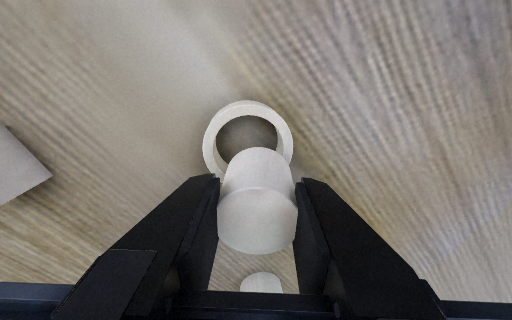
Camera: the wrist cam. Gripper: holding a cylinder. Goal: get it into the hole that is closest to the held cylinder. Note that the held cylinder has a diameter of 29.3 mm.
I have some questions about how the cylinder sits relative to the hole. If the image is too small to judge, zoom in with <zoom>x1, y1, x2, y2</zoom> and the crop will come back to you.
<zoom>150, 50, 350, 250</zoom>
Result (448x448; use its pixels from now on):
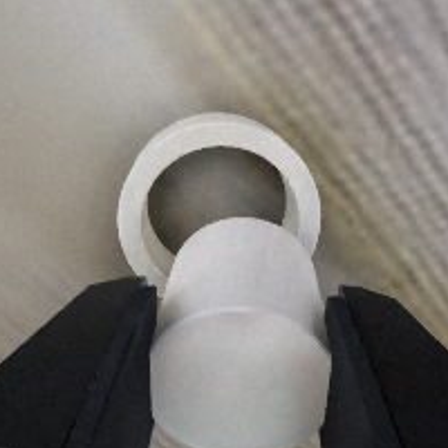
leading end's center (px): [243, 282]
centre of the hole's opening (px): [221, 226]
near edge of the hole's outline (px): [204, 147]
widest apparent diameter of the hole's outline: 161 px
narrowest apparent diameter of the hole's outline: 150 px
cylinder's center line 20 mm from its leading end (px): [240, 344]
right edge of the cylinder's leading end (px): [314, 272]
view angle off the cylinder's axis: 31.0 degrees
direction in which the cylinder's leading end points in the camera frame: [0.03, -0.45, 0.89]
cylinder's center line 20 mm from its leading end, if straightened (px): [256, 337]
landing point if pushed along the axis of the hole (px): [240, 272]
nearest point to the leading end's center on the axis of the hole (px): [223, 234]
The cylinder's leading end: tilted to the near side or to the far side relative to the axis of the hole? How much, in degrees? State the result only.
2.7 degrees to the near side
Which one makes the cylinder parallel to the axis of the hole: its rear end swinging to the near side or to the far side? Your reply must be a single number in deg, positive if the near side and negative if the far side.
2.7
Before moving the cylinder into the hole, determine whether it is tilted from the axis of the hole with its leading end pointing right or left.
right
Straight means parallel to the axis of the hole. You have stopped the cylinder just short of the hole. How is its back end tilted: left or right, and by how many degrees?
Left, 8.0°
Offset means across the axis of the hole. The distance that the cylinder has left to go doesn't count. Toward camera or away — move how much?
11 mm toward the camera.
